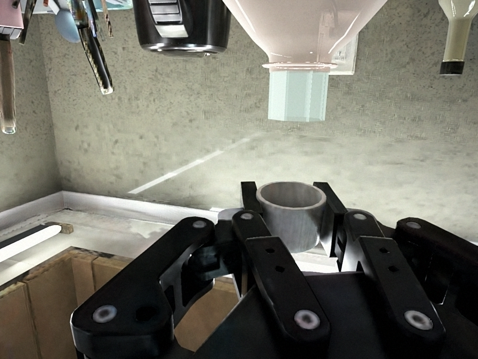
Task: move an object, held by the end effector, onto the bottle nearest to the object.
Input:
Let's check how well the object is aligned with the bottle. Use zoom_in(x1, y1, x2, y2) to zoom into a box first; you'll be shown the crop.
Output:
zoom_in(200, 40, 410, 250)
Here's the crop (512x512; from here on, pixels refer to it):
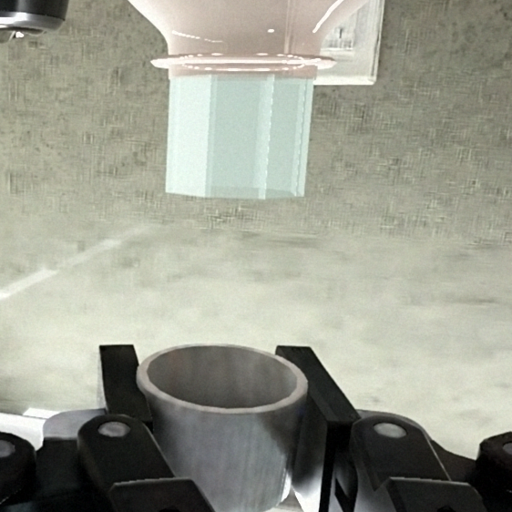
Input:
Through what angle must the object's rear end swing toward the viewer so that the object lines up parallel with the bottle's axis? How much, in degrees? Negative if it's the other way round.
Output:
7
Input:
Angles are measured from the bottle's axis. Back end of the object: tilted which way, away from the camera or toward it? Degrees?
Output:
Away from the camera, 7°
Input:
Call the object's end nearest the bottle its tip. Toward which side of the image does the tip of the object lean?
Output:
Right
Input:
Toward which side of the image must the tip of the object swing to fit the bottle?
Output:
Left
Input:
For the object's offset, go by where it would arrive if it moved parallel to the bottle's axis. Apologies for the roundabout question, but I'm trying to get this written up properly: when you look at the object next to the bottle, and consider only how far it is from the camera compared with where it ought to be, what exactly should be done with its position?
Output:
Move it farther from the camera
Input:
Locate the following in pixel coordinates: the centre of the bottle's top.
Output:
(232, 191)
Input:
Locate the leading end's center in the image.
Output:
(221, 373)
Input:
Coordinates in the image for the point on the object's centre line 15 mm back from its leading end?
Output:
(214, 442)
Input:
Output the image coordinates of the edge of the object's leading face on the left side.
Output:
(137, 365)
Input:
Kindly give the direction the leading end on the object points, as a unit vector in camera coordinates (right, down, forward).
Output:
[0.02, -0.92, -0.39]
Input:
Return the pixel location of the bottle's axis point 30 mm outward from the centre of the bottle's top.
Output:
(223, 343)
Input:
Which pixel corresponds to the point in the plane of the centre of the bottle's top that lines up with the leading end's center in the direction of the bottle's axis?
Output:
(232, 196)
